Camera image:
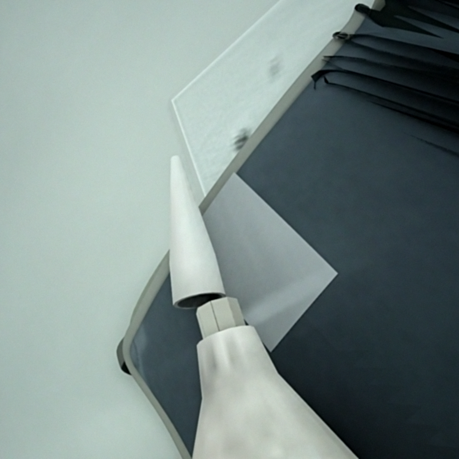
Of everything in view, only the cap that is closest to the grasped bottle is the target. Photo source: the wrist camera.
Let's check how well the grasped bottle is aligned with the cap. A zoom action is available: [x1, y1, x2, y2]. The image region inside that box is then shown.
[120, 229, 350, 459]
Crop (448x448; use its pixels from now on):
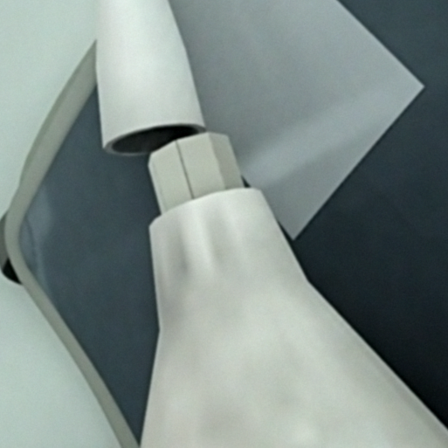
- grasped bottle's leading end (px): [187, 150]
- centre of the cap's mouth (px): [155, 140]
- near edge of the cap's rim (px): [152, 128]
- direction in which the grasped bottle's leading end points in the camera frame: [-0.29, -0.84, 0.47]
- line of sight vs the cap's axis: 76 degrees
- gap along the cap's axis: 4.5 mm
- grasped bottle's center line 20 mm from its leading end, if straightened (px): [215, 300]
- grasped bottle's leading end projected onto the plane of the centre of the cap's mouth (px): [182, 119]
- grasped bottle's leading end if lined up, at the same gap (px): [160, 169]
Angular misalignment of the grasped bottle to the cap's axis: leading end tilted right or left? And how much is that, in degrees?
left, 6 degrees
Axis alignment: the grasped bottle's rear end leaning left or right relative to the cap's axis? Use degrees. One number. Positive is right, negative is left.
+6
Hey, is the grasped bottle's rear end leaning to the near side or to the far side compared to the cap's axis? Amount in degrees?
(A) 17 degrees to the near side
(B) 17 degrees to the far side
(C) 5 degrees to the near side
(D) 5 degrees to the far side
C
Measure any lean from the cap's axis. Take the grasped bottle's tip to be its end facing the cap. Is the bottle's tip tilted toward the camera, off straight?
No.
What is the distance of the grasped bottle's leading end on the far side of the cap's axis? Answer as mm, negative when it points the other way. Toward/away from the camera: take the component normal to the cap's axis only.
-8.4
